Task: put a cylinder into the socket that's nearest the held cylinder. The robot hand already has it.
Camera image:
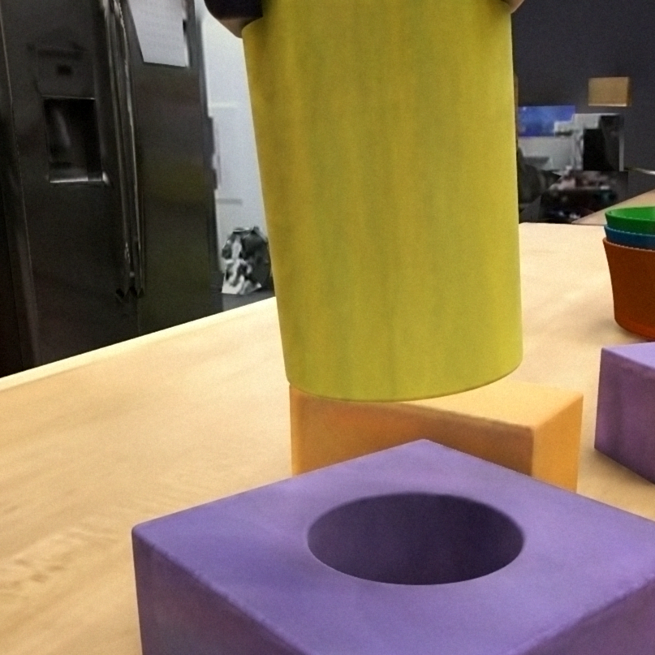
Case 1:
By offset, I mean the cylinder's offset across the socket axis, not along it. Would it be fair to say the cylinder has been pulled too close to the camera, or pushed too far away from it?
pulled
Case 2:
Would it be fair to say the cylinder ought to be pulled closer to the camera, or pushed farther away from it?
pushed
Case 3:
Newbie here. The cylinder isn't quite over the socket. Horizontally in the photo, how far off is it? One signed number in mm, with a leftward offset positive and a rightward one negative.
+2.2 mm
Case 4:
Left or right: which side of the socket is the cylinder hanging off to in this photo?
left
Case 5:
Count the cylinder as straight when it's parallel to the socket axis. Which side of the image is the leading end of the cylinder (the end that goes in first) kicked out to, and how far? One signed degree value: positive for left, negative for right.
-5°
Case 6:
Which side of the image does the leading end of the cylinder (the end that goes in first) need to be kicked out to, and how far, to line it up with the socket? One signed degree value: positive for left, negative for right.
5°
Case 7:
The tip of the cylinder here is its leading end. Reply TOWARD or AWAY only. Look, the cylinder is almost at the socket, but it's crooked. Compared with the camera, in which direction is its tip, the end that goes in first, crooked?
AWAY
